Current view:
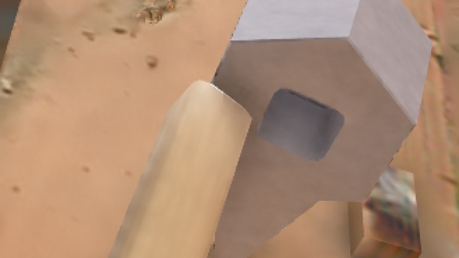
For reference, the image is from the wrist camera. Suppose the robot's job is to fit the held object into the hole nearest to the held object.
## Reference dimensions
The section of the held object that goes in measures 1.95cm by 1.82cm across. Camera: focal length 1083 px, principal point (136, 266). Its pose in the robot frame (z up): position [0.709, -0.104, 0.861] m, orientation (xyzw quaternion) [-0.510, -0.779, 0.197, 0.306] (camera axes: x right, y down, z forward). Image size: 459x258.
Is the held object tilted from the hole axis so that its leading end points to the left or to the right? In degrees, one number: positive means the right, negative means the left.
-2

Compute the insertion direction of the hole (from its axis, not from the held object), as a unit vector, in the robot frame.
[-1.00, 0.00, 0.00]

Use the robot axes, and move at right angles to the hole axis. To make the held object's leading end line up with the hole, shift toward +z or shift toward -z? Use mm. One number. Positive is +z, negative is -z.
+1.6

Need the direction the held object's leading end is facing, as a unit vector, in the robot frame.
[-1.00, -0.03, -0.08]

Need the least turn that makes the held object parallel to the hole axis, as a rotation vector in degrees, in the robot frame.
[0, 5, -2]

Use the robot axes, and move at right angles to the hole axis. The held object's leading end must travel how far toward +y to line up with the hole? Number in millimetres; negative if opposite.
+24.2

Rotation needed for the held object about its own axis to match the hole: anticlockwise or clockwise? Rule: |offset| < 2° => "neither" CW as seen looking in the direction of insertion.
Anticlockwise

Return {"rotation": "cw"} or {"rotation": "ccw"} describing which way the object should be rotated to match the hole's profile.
{"rotation": "ccw"}

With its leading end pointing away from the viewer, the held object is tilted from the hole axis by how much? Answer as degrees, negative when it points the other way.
+4
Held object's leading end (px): (210, 112)
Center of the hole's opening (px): (299, 125)
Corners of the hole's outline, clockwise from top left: (278, 84), (349, 115), (319, 165), (252, 135)
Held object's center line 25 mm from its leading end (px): (191, 164)
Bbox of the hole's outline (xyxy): [252, 84, 349, 165]
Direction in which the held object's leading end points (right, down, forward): [0.24, -0.64, 0.73]
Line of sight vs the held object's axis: 34°
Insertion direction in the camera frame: [0.29, -0.67, 0.68]
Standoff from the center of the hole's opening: 8.6 mm
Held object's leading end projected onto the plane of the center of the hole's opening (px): (217, 94)
